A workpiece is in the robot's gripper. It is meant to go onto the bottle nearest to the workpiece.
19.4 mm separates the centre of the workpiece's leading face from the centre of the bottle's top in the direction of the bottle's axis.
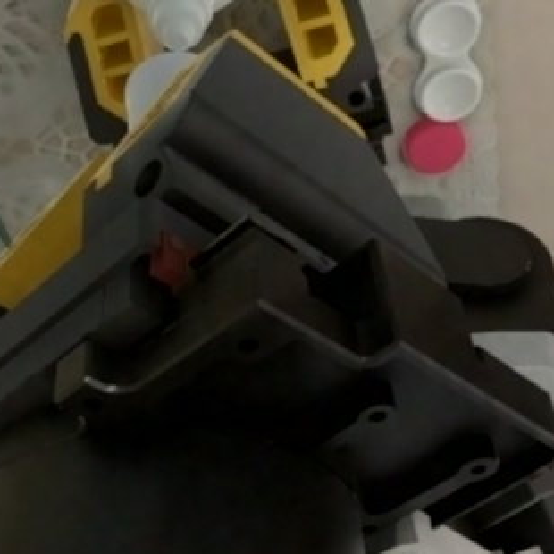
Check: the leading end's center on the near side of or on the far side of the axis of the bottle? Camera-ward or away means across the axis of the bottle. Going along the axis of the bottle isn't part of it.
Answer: far side
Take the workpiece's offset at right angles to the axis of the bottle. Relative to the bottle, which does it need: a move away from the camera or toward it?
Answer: toward
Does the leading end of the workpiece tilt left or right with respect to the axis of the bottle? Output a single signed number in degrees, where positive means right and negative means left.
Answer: -1
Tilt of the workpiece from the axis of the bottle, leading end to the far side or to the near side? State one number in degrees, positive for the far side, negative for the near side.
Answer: 0
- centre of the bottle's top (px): [178, 42]
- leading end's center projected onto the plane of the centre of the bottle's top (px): [177, 50]
